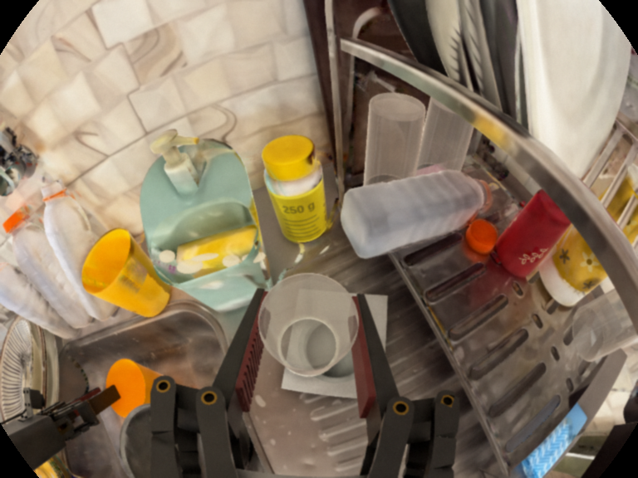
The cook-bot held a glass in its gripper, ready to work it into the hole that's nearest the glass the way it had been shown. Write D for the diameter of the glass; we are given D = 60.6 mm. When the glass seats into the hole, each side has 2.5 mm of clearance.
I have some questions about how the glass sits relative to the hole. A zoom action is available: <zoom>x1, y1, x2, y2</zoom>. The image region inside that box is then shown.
<zoom>210, 260, 420, 470</zoom>
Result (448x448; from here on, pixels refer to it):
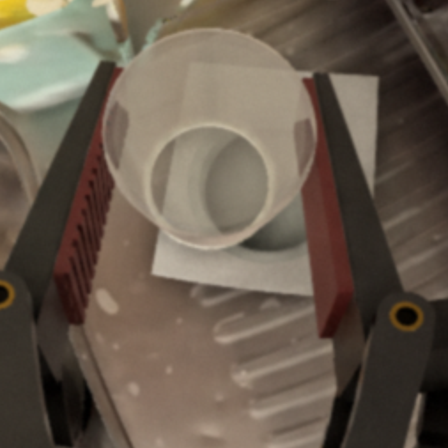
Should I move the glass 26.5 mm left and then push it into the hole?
No. That move goes the wrong way. Swing the glass's upper end 7° left and 5° up in the image, pivoting on its bottom. Move the glass 26.5 mm right. Then push it straight in.
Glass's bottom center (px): x=209, y=183
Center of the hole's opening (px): x=269, y=182
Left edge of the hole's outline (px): x=198, y=184
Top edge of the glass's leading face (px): x=210, y=119
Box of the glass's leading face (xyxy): [142, 119, 276, 248]
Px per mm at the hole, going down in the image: 2.1
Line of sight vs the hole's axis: 11°
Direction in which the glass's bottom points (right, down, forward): [-0.04, 0.50, 0.87]
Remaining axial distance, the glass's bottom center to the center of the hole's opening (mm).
Can't tell exactly when looking along the axis: probably 0 to 13 mm. A side view would settle it.
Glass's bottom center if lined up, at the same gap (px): x=268, y=179
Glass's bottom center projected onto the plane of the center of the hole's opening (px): x=212, y=186
